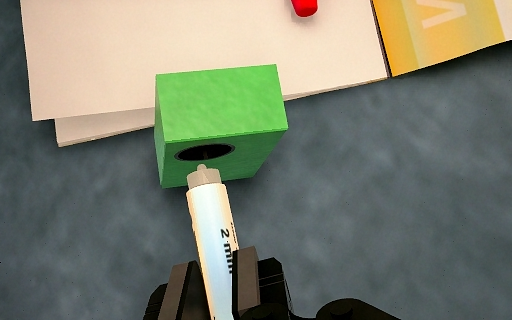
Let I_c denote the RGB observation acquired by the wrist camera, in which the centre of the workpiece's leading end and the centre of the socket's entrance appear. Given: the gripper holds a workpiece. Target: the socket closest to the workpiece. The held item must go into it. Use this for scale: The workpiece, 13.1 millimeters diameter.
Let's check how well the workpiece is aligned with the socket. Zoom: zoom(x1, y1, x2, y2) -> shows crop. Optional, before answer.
zoom(100, 100, 320, 320)
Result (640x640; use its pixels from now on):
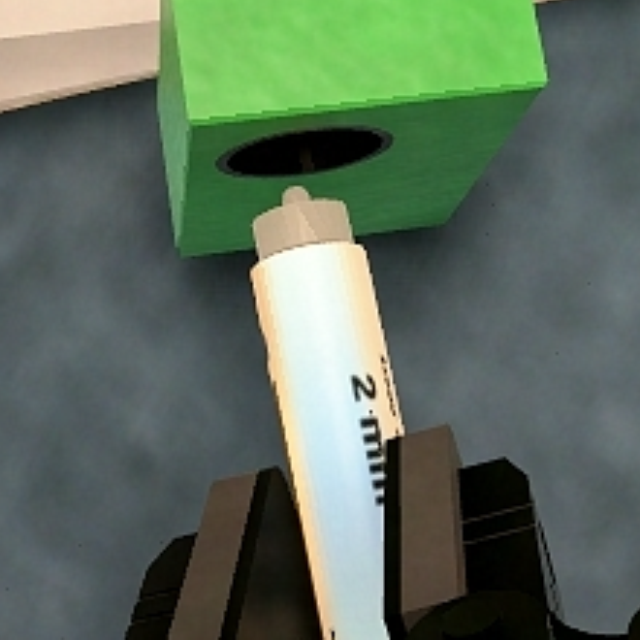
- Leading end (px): (293, 186)
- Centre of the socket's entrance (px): (305, 153)
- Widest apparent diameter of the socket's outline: 157 px
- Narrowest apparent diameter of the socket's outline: 40 px
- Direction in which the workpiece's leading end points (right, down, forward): [-0.21, -0.93, 0.29]
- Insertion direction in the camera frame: [-0.17, -0.96, 0.23]
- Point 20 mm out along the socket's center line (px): (331, 322)
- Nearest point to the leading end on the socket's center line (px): (310, 183)
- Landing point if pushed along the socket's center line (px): (288, 156)

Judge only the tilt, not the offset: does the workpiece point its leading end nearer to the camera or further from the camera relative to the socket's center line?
Further

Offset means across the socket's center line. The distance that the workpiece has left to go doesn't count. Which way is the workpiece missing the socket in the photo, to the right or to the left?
It's missing it to the left.

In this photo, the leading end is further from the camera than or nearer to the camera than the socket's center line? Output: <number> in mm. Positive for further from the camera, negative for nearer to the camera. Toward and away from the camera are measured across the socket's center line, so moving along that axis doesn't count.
0

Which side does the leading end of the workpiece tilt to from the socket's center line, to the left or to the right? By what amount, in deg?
Left, 3°

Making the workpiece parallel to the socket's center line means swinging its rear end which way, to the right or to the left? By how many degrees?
Left, 3°
